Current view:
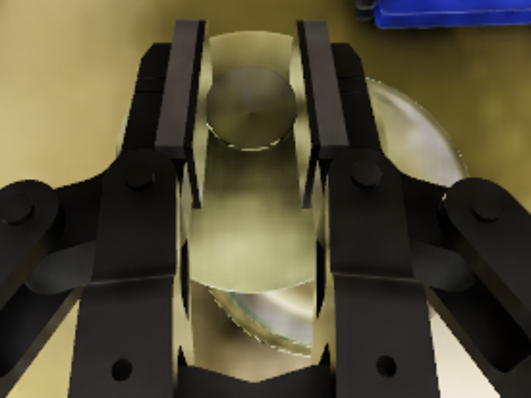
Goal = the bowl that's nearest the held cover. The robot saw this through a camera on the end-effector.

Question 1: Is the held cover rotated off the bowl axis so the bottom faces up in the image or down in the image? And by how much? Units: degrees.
down, 1.0°
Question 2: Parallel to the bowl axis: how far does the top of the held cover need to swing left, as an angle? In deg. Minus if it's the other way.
0.7
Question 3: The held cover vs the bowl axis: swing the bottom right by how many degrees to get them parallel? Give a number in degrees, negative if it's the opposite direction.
0.7
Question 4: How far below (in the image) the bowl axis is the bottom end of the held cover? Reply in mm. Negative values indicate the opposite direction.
-6.6
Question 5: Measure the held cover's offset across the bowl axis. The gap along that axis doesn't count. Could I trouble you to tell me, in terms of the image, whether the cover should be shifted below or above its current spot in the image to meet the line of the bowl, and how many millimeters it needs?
Below, 6.6 mm
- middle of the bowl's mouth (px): (331, 197)
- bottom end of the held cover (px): (252, 148)
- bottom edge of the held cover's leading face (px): (251, 293)
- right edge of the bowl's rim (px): (462, 196)
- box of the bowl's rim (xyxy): [202, 81, 461, 338]
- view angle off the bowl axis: 15.1°
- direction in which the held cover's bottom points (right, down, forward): [0.00, 0.41, 0.91]
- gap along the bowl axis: 29.4 mm
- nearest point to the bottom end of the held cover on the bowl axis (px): (344, 171)
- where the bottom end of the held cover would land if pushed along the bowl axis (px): (254, 177)
